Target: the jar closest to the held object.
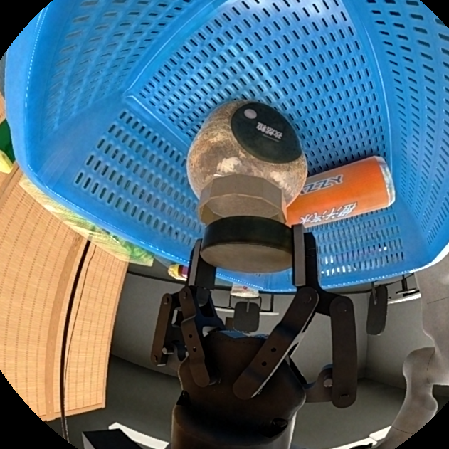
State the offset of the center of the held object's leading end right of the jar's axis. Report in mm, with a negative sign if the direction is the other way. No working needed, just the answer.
7.5
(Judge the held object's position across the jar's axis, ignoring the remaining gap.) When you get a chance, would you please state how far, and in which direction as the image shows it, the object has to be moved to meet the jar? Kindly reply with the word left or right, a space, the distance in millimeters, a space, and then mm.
left 7.5 mm
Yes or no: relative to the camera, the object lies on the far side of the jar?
Yes
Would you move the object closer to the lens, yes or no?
Yes
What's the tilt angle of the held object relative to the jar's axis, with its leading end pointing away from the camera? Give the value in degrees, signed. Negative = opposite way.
1
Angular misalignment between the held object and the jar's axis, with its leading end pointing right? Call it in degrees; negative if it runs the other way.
0
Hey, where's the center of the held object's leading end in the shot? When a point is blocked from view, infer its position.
(250, 238)
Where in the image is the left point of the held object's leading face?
(204, 234)
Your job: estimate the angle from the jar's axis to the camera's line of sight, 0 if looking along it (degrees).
61
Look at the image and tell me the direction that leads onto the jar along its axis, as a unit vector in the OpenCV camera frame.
[0.10, -0.86, 0.50]
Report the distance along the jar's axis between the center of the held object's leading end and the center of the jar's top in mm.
5.9 mm
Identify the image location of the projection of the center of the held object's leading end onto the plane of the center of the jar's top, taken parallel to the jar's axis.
(251, 231)
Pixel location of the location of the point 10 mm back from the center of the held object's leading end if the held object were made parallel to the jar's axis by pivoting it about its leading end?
(249, 251)
